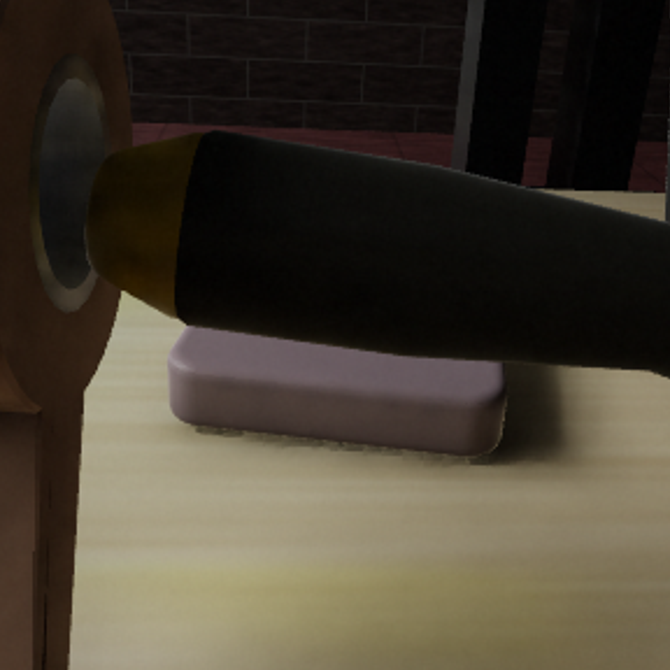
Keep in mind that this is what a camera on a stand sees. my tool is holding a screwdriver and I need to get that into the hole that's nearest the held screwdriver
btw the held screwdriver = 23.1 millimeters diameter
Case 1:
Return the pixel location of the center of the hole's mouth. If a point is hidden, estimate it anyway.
(76, 185)
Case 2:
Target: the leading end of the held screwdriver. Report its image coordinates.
(91, 210)
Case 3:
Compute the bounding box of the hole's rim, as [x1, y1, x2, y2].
[38, 77, 106, 289]
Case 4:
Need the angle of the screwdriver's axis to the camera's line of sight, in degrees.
77 degrees
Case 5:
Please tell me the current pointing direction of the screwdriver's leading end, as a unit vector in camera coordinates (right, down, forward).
[-0.99, -0.15, -0.08]
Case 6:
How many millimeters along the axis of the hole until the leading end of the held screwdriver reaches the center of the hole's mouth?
1.5 mm
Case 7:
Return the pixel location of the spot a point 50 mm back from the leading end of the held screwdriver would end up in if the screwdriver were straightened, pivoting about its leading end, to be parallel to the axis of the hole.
(517, 234)
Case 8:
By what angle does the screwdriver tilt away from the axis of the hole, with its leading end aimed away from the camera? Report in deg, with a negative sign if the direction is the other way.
-3
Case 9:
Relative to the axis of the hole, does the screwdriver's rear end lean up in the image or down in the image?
Down
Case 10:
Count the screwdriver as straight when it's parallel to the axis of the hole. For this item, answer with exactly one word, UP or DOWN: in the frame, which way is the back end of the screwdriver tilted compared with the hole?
DOWN
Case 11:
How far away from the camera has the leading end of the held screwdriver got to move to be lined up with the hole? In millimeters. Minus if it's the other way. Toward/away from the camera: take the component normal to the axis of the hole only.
-0.7
